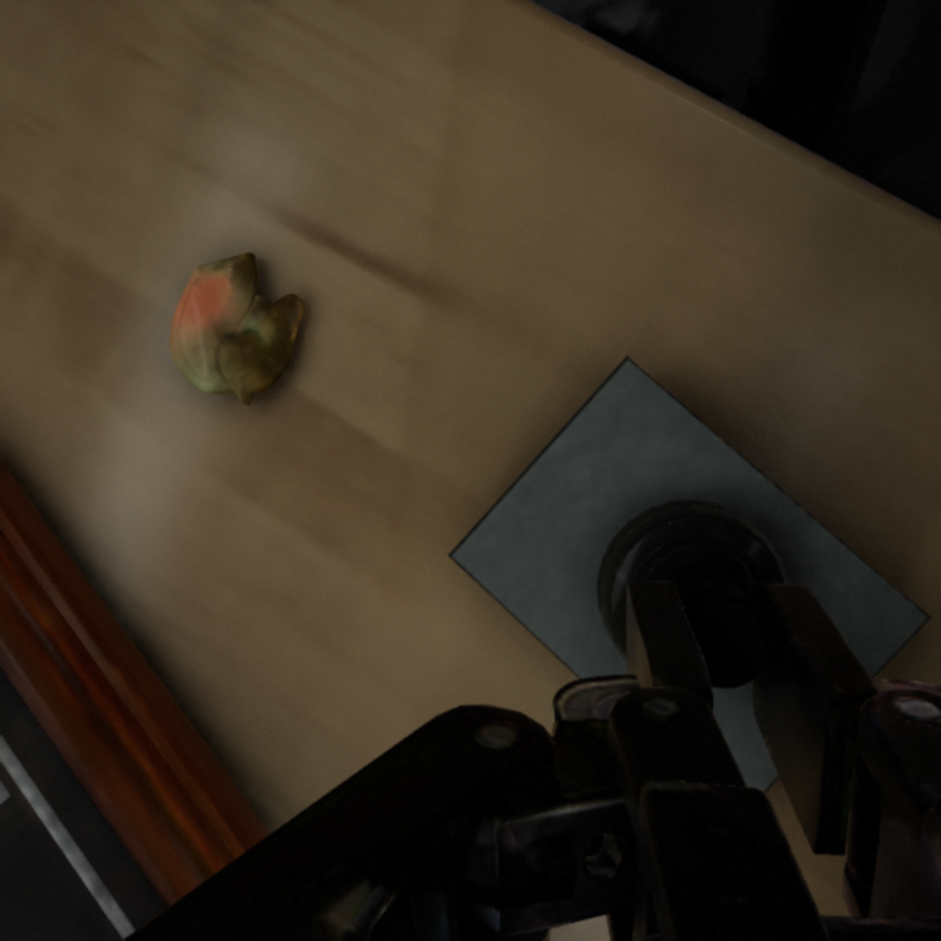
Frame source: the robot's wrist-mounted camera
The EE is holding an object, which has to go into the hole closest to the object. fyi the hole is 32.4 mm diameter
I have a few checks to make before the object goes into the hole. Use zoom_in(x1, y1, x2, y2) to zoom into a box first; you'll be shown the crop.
zoom_in(540, 450, 880, 790)
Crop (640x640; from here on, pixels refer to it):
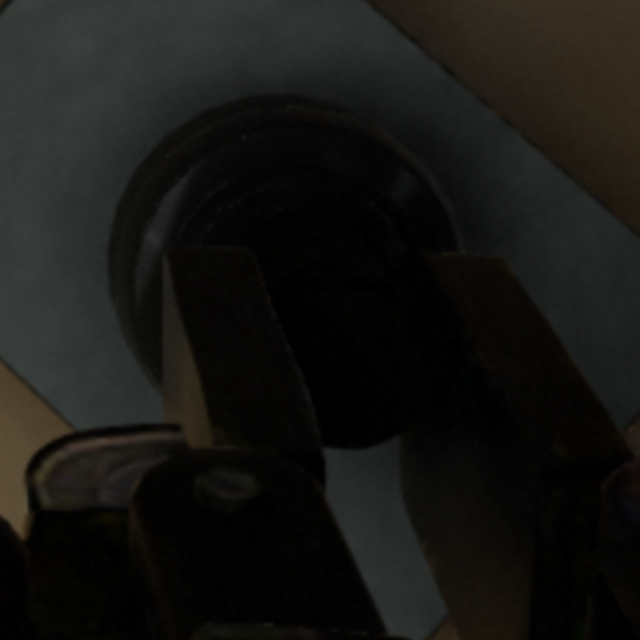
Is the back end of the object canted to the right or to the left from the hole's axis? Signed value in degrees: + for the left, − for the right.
-9
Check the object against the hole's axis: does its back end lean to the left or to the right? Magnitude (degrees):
right, 9°
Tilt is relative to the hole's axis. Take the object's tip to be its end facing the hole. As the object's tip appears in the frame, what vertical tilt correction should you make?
Tip tilted down
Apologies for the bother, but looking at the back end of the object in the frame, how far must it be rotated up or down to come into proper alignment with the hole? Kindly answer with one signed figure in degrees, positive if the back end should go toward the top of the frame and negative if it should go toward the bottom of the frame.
+12°
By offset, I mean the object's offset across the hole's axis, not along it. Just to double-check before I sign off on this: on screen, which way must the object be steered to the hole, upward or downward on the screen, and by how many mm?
Downward, 1.4 mm
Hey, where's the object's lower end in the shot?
(276, 261)
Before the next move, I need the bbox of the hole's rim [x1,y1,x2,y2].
[111, 99, 468, 451]
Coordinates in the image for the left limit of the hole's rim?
(111, 273)
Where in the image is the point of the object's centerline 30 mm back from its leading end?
(339, 353)
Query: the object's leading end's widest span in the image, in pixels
343 px
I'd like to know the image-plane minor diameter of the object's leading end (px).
330 px
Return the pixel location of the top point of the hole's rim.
(284, 98)
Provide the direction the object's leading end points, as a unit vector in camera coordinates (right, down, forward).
[0.03, -0.13, 0.99]
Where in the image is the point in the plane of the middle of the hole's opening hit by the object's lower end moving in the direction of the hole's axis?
(276, 260)
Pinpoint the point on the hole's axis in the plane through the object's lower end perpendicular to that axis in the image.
(287, 276)
